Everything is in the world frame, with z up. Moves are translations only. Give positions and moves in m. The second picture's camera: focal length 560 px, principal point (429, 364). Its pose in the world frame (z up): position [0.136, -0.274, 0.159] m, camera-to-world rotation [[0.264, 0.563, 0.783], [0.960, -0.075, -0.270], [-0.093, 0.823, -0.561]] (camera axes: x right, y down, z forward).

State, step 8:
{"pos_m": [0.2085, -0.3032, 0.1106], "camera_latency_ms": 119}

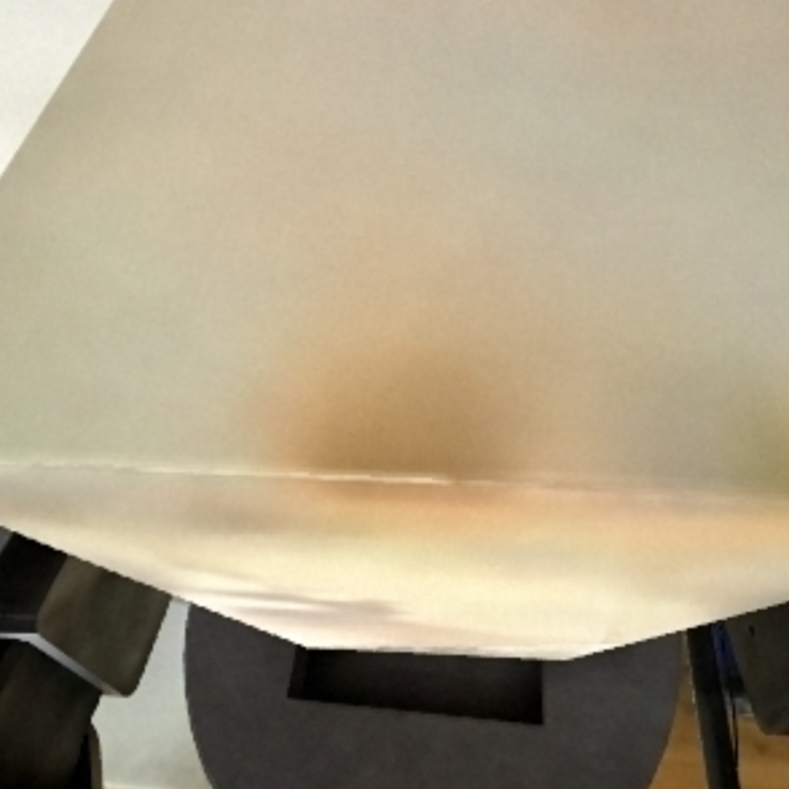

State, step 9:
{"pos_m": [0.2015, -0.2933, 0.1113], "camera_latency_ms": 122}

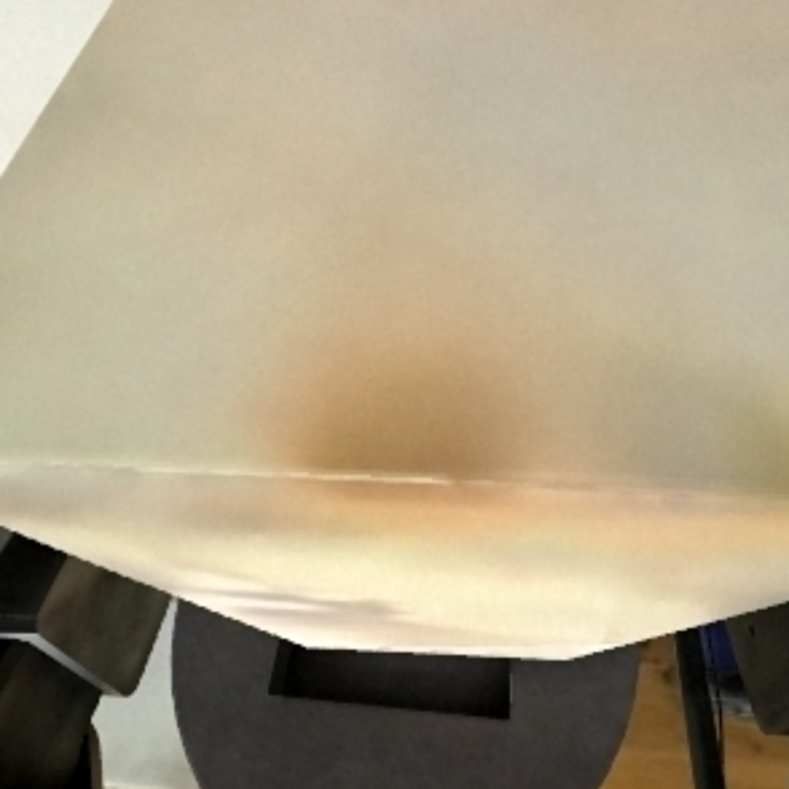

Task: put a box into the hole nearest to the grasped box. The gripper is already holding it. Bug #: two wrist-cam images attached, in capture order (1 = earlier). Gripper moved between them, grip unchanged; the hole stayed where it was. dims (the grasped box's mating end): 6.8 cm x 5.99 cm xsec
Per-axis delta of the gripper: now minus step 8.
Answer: [-0.0070, 0.0099, 0.0007]
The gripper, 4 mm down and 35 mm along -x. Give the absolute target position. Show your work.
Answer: Now at [0.2015, -0.2933, 0.1113]
Move by [-0.0350, 0.0000, -0.0040]
x: 0.2015 - 0.0350 = 0.1665
y: -0.2933 + 0.0000 = -0.2933
z: 0.1113 - 0.0040 = 0.1073
Answer: [0.1665, -0.2933, 0.1073]
